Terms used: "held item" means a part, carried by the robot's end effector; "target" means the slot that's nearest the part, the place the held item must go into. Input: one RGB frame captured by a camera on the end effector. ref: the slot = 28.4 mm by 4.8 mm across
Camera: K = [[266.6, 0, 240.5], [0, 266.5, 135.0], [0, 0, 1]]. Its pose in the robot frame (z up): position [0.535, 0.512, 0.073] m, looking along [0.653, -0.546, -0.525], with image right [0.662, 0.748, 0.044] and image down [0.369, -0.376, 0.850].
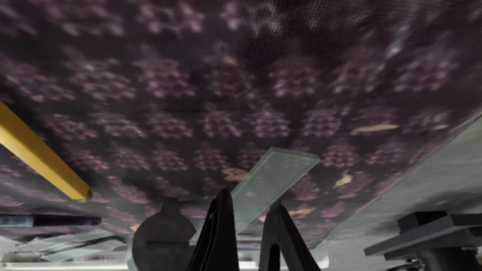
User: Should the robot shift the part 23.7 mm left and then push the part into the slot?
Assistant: No. Tilt the part's rear end 11 degrees down in the image, pivoting on its leading end. Twist it 3 degrees clockwise, as seen from its rear end. Then make that move, and push it straight in.

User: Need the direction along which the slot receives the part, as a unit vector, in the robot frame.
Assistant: [0.39, -0.92, 0.00]

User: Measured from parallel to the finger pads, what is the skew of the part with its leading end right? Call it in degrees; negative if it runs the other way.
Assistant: 0

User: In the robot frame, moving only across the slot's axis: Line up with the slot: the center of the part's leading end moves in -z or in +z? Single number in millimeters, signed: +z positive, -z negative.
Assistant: -0.9

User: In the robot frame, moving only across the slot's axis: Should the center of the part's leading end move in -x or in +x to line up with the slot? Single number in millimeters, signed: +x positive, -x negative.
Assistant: -21.8

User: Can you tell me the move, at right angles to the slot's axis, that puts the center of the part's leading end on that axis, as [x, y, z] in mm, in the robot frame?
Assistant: [-21.8, -9.2, -0.9]

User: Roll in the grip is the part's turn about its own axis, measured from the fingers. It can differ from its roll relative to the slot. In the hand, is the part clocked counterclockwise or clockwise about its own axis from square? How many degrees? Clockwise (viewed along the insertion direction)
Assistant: counterclockwise, 11 degrees

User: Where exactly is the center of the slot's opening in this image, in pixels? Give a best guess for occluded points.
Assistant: (167, 244)

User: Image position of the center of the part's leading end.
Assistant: (207, 242)

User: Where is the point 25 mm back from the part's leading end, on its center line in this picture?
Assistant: (222, 227)

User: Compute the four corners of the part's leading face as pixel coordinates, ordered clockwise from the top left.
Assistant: (189, 240), (225, 240), (225, 244), (189, 245)

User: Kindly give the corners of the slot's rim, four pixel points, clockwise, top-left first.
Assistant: (146, 240), (187, 241), (186, 248), (145, 248)

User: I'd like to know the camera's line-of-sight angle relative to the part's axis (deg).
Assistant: 30 degrees

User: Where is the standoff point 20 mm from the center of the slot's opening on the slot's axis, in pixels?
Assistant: (174, 239)

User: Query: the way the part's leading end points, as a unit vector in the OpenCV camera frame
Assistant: [-0.45, 0.63, 0.63]

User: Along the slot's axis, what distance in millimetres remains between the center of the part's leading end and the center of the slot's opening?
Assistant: Hard to tell when looking along the axis: roughly 10 to 32 mm. A look from the side would help.

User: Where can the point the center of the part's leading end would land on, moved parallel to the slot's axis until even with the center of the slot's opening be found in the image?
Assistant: (199, 247)

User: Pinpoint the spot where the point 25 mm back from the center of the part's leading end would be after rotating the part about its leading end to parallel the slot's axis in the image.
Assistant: (221, 235)

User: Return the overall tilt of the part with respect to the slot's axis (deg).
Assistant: 11 degrees
